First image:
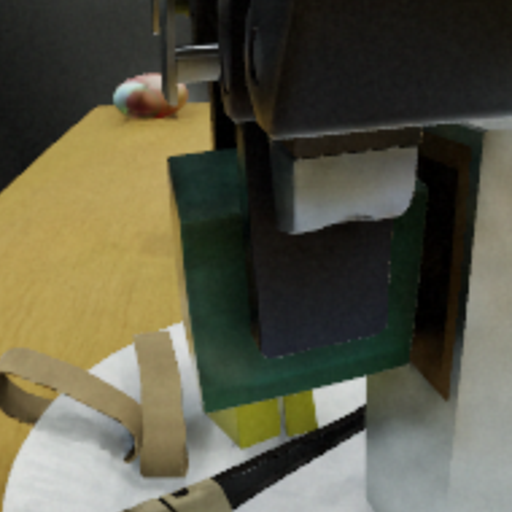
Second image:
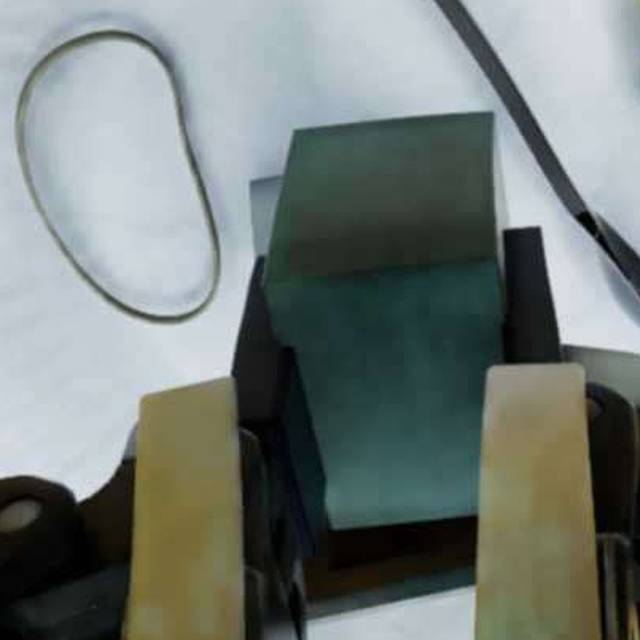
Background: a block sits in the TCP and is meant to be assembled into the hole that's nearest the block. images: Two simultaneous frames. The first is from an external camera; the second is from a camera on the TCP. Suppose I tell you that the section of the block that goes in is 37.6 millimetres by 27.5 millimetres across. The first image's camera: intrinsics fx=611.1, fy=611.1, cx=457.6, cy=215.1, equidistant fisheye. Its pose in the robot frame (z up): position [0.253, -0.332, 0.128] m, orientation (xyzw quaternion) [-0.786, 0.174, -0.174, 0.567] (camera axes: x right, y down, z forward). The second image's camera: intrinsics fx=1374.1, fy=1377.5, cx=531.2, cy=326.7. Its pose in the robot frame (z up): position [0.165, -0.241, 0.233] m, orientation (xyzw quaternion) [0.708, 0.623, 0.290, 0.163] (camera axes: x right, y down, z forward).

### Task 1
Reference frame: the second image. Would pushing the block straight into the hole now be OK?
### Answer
No. Swing the block's tail end 2.7° towards the camera, pivoting on its leading end. Turn it 9.5° counterclockwise, as seen from its tail end. Shift the block 3.5 mm left. Then slide it straight in.
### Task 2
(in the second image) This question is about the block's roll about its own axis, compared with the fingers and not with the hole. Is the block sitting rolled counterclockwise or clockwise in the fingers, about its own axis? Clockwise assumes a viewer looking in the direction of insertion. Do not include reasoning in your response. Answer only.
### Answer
Clockwise
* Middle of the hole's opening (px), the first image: [413, 251]
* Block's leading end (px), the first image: [391, 246]
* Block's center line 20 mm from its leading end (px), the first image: [290, 263]
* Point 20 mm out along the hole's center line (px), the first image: [311, 263]
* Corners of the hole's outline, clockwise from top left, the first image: [388, 137], [459, 171], [441, 374], [380, 309]
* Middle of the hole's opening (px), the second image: [413, 454]
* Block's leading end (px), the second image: [434, 433]
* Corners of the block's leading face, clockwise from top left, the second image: [350, 363], [526, 345], [533, 515], [328, 536]
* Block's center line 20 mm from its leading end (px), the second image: [411, 318]
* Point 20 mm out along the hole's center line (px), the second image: [392, 345]
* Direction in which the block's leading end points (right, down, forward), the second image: [0.11, 0.81, 0.58]
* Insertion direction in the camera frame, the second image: [0.09, 0.78, 0.62]
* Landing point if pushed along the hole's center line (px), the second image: [437, 449]
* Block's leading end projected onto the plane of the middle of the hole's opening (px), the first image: [405, 244]
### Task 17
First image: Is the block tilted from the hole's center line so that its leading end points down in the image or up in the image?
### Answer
Up
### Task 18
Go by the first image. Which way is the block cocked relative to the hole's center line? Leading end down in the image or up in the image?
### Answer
Up
